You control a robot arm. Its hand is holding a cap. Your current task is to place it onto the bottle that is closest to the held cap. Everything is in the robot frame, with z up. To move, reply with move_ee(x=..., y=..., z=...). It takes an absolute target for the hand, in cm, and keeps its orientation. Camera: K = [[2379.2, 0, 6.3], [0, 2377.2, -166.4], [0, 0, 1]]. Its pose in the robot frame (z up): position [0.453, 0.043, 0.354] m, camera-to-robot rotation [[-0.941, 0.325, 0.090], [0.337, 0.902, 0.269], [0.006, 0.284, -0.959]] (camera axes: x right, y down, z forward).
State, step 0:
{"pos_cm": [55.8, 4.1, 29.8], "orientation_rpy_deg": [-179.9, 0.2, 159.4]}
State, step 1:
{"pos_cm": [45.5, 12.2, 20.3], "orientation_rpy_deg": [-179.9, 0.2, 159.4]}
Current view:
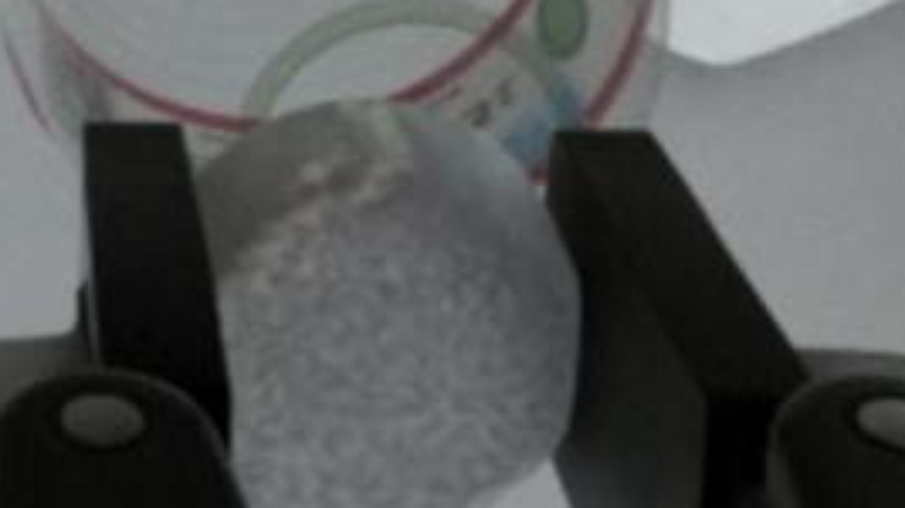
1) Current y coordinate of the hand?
12.2 cm
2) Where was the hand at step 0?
[55.8, 4.1, 29.8]
